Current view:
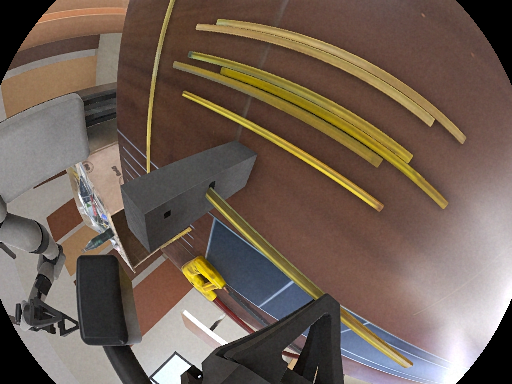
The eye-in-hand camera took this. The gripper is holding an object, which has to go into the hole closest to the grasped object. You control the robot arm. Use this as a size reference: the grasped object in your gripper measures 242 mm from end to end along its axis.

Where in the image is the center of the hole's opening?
(211, 188)
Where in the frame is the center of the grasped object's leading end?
(208, 192)
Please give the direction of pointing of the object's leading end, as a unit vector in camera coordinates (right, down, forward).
[-0.72, -0.64, 0.27]
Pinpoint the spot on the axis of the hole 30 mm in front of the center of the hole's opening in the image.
(241, 210)
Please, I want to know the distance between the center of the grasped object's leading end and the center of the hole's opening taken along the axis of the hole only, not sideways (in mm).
1.3 mm
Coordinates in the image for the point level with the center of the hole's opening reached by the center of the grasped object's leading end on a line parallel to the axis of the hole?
(207, 191)
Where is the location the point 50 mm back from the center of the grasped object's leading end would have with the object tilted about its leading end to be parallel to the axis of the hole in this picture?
(261, 231)
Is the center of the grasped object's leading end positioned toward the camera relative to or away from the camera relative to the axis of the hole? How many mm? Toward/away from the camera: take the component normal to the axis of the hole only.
Toward, 2.6 mm
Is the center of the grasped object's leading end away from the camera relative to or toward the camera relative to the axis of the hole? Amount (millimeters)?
Toward, 2.6 mm
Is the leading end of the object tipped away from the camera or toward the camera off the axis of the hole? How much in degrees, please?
Away, 1°
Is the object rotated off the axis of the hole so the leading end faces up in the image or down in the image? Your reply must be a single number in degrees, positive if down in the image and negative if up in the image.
-7
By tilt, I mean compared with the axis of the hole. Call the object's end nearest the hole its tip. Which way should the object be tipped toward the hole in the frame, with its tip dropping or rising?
dropping
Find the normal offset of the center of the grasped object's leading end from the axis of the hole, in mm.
4.9 mm
